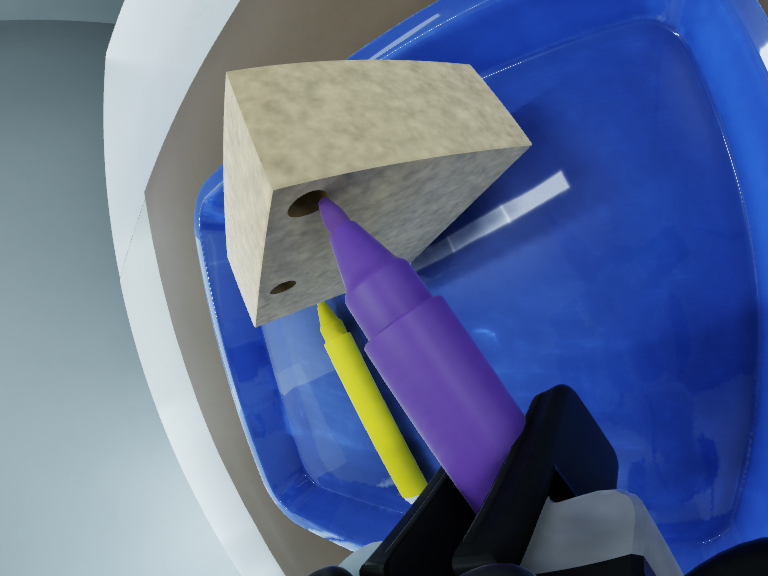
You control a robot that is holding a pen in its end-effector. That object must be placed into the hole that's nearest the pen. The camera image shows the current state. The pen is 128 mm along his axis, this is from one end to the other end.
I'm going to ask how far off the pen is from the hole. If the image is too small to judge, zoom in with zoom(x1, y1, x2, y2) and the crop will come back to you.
zoom(230, 150, 450, 370)
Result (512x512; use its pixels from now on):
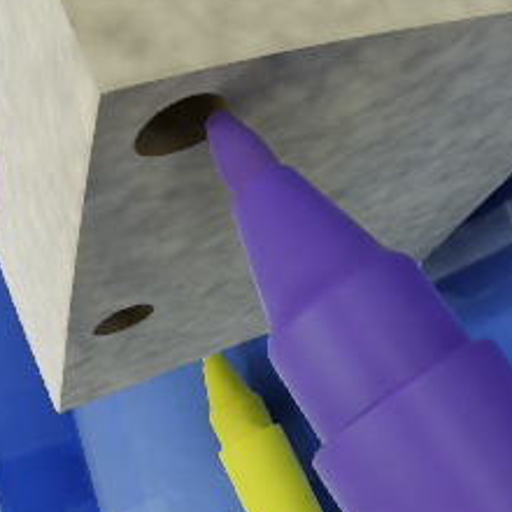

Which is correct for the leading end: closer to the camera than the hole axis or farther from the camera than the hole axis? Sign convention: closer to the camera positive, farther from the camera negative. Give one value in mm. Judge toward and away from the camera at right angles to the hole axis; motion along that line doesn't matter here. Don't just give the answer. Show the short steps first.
Leading end at (213, 113), hole at (183, 126)
Gap along the axis ≈ 0.2 mm
Pushed straight in, it lands at (212, 111)
Its miss has a component of 0.9 px closer to the camera
Scale that way ≈ 5.54 px/mm
Offset = 0.9 / 5.54 = 0.2 mm
=> +0.2

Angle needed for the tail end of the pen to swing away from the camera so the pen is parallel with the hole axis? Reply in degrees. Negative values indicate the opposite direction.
+5

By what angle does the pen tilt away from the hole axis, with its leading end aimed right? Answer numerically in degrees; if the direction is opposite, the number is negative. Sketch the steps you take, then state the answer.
Leading end at (213, 113)
30 mm back along its center line: (425, 427)
If it were straight, that would be at (382, 455)
The difference has a component of 49.6 px right
At about 14.05 px/mm, that's 49.6 / 14.05 = 3.5 mm
Its tail end leans asin(3.5 / 30) = 7° that way, so its leading end points left
=> -7
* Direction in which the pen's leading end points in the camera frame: [-0.54, -0.80, 0.24]
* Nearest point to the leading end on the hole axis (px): (184, 128)
